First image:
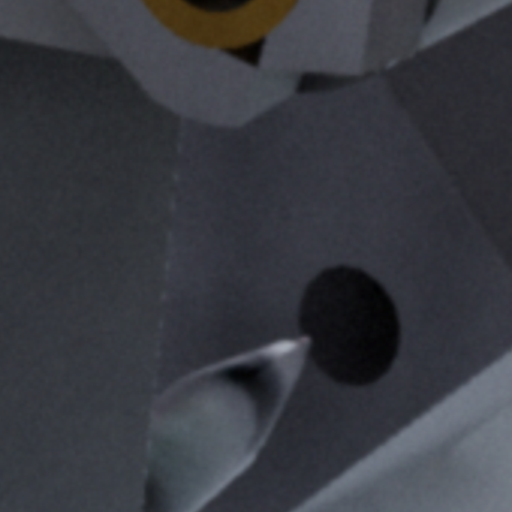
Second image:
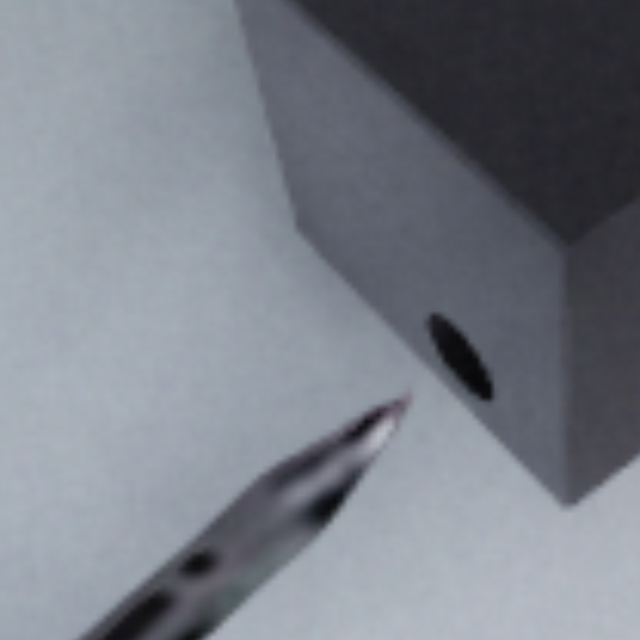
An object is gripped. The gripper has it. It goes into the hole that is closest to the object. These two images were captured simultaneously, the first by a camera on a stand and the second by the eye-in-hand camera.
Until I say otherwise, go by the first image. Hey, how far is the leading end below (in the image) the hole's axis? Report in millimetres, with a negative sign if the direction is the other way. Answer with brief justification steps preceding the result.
Leading end at [307, 341], hole at [348, 326]
Gap along the axis ≈ 7.3 mm
Pushed straight in, it lands at [350, 324]
Its miss has a component of 1.2 px toward the top of the picture
Scale that way ≈ 9.89 px/mm
Offset = 1.2 / 9.89 = 0.1 mm
=> -0.1

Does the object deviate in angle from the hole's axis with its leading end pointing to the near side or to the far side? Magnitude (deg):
far side, 4°

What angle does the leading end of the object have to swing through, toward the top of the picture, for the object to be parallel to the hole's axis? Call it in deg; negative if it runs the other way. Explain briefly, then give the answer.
Leading end at [307, 341]
20 mm back along its center line: [203, 430]
If it were straight, that would be at [174, 392]
The difference has a component of 46.1 px toward the bottom of the picture
At about 11.24 px/mm, that's 46.1 / 11.24 = 4.1 mm
Its back end leans asin(4.1 / 20) = 12° that way, so its leading end points toward the top of the picture
=> -12

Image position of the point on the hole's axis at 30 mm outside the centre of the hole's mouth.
[152, 402]

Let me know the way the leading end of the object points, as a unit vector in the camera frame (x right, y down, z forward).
[0.52, -0.49, 0.70]

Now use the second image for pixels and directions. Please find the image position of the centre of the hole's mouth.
[460, 357]

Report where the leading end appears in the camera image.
[412, 395]

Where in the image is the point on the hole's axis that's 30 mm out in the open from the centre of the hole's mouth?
[251, 506]

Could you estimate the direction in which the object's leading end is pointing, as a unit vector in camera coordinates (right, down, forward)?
[0.75, -0.67, 0.03]

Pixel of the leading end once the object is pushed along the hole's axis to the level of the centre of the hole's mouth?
[462, 359]
